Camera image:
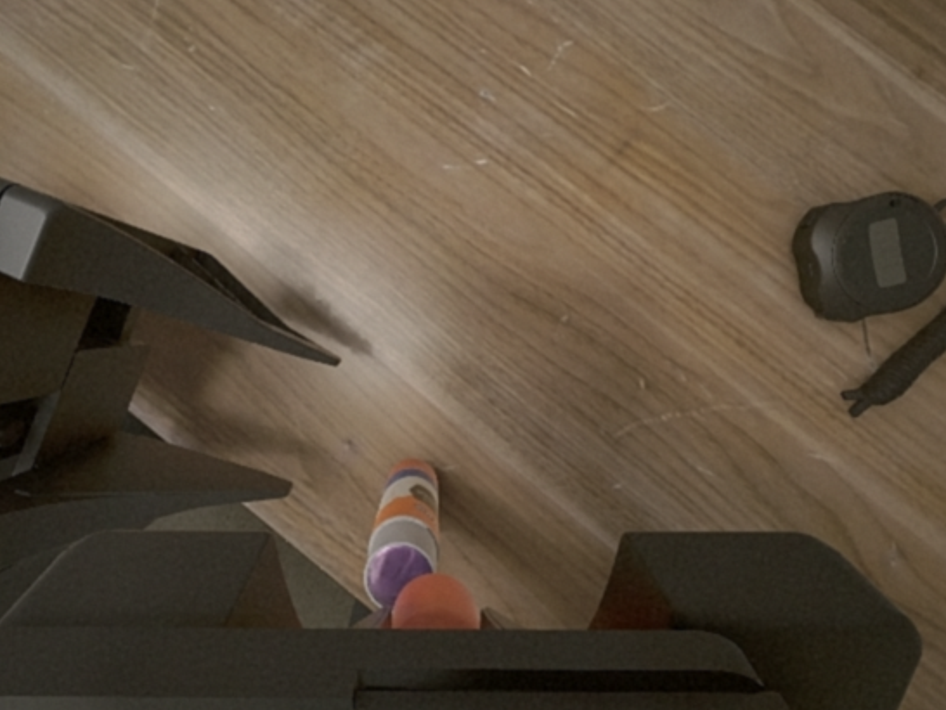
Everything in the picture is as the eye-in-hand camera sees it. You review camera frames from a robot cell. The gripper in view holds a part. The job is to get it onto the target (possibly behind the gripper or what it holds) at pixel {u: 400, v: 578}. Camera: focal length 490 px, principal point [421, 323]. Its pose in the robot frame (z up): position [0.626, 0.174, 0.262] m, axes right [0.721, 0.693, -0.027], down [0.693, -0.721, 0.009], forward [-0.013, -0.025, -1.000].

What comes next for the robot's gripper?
Tilt the part's rear end 6.5° away from the camera, pivoting on its leading end. Move the part 12 mm left and 6 mm towards the camera. Then slide it straight on.

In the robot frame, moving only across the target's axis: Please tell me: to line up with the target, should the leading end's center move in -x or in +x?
-x

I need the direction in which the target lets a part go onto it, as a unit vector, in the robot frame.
[0.00, 0.00, -1.00]

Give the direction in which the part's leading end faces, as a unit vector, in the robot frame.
[0.07, -0.09, -0.99]

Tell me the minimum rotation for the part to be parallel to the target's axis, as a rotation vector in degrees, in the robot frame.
[5, 4, 0]

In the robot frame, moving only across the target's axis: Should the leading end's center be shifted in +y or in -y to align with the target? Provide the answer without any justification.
-y
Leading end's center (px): [435, 617]
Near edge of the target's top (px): [402, 542]
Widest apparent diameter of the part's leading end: 90 px
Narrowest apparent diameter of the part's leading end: 85 px
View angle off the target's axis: 28.2°
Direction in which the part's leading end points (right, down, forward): [0.02, 0.10, 0.99]
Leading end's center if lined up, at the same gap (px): [397, 594]
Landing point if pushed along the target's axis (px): [435, 599]
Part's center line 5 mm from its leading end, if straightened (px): [435, 627]
